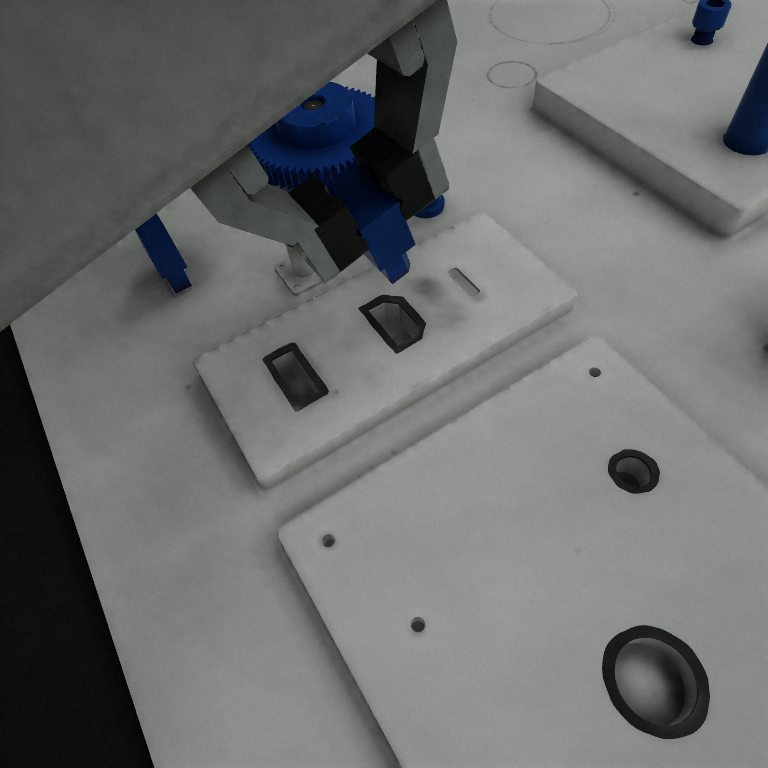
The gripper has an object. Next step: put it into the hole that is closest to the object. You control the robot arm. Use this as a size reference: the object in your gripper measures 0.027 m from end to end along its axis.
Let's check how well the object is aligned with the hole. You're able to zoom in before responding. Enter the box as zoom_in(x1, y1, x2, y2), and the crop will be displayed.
zoom_in(290, 110, 570, 390)
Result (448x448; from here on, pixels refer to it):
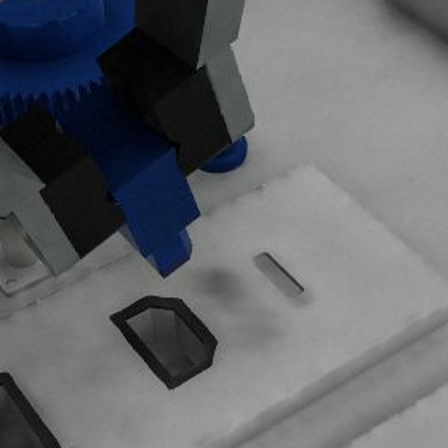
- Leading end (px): (156, 239)
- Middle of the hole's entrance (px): (168, 336)
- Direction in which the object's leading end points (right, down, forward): [0.29, 0.42, 0.86]
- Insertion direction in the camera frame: [0.08, 0.55, 0.83]
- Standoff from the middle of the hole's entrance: 23.1 mm
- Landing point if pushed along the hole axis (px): (164, 321)
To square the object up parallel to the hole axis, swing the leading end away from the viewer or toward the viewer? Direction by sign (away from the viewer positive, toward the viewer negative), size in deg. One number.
-6
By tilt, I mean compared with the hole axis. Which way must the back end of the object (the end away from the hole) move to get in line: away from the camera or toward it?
Away from the camera
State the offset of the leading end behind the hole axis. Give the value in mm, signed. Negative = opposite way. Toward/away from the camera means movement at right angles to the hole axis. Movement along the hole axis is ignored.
3.9
